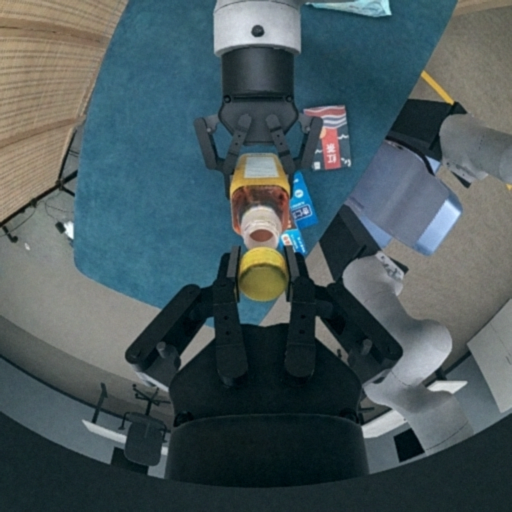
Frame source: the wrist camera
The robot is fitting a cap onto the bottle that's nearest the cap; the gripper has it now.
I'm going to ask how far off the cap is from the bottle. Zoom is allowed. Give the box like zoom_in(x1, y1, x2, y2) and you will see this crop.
zoom_in(210, 220, 310, 320)
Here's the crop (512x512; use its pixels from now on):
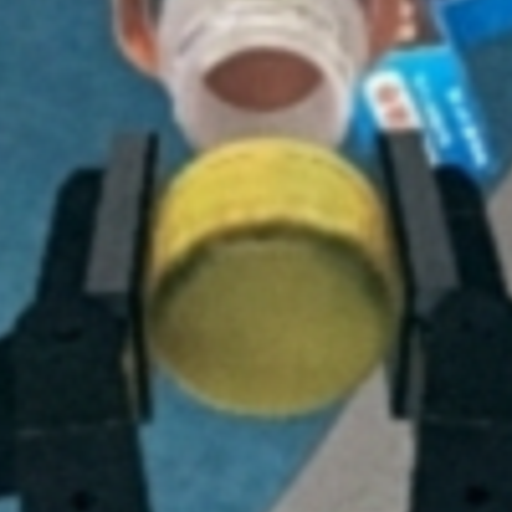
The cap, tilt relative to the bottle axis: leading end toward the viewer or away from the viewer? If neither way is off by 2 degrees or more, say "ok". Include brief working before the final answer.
If it were straight, the cap would be seen about 37° from end-on
It's seen about 37° from end-on
Its back end leans 37 - 37 = 0°
=> ok
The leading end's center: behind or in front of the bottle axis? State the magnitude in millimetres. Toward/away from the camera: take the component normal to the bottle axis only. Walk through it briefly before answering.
Leading end at (269, 230), bottle at (265, 112)
Gap along the axis ≈ 19.8 mm
Pushed straight on, it lands at (266, 151)
Its miss has a component of 39.1 px away from the viewer
Scale that way ≈ 5.77 px/mm
Offset = 39.1 / 5.77 = 6.8 mm
=> Behind, 6.8 mm
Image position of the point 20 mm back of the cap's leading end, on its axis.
(272, 328)
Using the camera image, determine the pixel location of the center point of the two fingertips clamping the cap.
(268, 209)
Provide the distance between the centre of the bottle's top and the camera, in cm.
18.6 cm
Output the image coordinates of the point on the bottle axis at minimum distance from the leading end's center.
(267, 189)
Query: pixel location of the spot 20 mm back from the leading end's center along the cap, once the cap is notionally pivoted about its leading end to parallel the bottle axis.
(272, 327)
